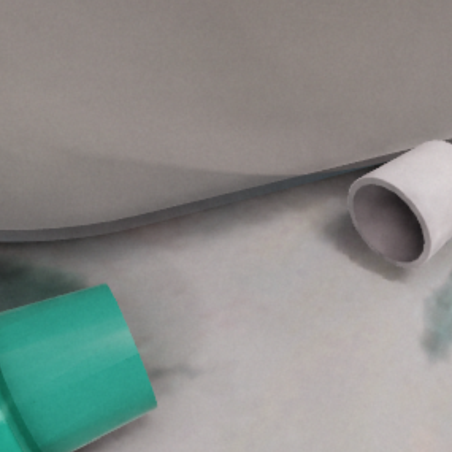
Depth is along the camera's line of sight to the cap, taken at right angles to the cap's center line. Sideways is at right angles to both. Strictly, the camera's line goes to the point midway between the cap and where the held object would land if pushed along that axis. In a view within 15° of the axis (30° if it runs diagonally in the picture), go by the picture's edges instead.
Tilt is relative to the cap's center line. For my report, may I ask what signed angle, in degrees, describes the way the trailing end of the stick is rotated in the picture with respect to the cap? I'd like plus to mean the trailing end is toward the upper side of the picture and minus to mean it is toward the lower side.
+15°
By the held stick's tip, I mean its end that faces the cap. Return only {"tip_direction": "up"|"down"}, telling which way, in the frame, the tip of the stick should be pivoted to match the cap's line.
{"tip_direction": "up"}
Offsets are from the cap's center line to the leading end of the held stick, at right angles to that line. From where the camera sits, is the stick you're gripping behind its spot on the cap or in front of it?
Behind
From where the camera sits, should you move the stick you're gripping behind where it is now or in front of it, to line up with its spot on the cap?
In front
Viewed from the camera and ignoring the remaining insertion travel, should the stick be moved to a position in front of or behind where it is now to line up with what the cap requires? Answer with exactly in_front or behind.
in_front
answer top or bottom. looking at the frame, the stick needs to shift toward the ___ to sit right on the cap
bottom
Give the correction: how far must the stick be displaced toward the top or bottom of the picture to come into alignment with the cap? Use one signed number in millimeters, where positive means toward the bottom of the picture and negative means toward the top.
+7.6 mm
